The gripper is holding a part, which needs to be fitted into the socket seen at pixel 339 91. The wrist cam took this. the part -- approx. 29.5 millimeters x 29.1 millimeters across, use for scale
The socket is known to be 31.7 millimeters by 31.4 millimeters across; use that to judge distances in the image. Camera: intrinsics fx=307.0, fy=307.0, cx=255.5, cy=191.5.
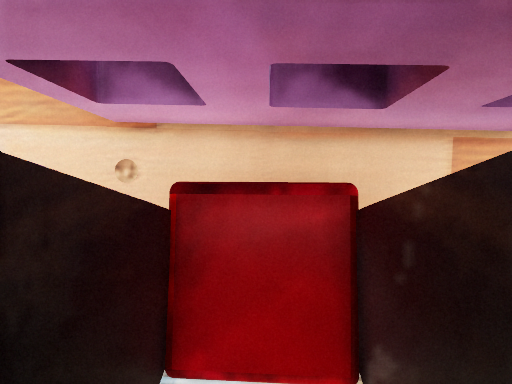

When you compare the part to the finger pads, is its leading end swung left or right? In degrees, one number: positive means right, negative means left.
0

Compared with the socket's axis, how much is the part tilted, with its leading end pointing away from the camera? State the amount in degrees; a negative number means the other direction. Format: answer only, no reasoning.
+5

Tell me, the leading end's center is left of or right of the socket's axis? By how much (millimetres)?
Left, 14.6 mm

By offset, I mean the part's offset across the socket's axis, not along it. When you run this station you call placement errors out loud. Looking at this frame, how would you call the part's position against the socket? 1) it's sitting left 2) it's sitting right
1

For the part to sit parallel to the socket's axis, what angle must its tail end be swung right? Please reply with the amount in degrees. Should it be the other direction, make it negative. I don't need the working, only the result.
-2

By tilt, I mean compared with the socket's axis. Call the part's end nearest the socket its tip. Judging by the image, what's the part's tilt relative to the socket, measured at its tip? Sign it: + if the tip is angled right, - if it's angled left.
-2°

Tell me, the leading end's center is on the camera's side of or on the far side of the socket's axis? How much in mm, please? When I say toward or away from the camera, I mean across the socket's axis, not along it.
Camera's side, 11.2 mm
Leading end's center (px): x=265, y=187
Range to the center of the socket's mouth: 7.5 cm

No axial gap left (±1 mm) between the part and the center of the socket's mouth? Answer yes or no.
No
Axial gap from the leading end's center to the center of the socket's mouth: 21.9 mm
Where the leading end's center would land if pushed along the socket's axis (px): x=268, y=75
